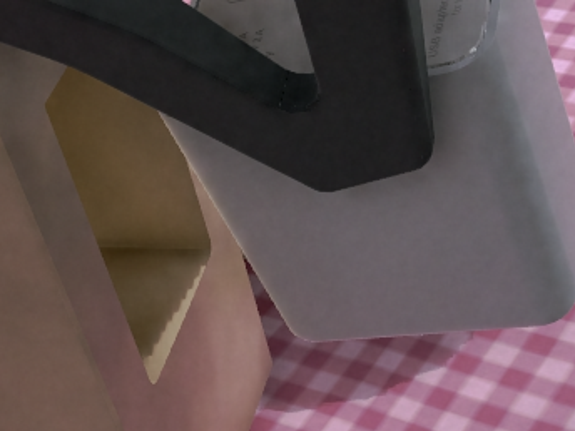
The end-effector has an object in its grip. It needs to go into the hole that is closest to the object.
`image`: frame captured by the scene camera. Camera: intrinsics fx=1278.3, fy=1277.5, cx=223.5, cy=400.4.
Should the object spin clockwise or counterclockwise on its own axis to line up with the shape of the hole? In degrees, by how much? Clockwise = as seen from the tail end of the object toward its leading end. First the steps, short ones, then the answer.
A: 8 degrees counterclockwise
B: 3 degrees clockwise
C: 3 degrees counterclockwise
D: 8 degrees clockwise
Across its leading end, its midline runs from [173, 46] to [303, 276]
Matched to the hole, that would run from [180, 30] to [298, 292]
So it's rolled about 8° counterclockwise
Final answer: D
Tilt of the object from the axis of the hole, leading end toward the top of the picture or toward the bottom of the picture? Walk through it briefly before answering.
Leading end at [244, 172]
30 mm back along its center line: [464, 141]
If it were straight, that would be at [471, 171]
The difference has a component of 29.8 px toward the top of the picture
At about 8.29 px/mm, that's 29.8 / 8.29 = 3.6 mm
Its tail end leans asin(3.6 / 30) = 7° that way, so its leading end points toward the bottom of the picture
Final answer: down
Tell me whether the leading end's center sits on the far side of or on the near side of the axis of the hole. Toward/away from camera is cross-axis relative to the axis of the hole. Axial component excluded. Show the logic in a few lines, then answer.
Leading end at [244, 172], hole at [141, 188]
Gap along the axis ≈ 12.1 mm
Pushed straight in, it lands at [160, 172]
Its miss has a component of 18.7 px to the far side
Scale that way ≈ 3.05 px/mm
Offset = 18.7 / 3.05 = 6.1 mm
Final answer: far side
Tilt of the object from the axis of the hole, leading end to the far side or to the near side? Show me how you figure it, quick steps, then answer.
If it were straight, the object would be seen about 70° from end-on
It's seen about 64° from end-on
Its tail end leans 70 - 64 = 6° to the near side, so its leading end points to the far side
Final answer: far side
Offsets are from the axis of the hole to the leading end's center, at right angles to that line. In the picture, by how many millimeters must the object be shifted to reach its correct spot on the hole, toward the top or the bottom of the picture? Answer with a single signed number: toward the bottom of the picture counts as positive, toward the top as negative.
+2.0 mm
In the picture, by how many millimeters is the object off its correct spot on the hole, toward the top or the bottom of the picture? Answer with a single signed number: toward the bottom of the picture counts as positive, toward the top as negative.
-2.0 mm
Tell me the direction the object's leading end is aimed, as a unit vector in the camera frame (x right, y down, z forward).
[-0.89, 0.04, 0.46]
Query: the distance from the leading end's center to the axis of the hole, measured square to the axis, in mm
6.5
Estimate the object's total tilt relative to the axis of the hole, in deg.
9
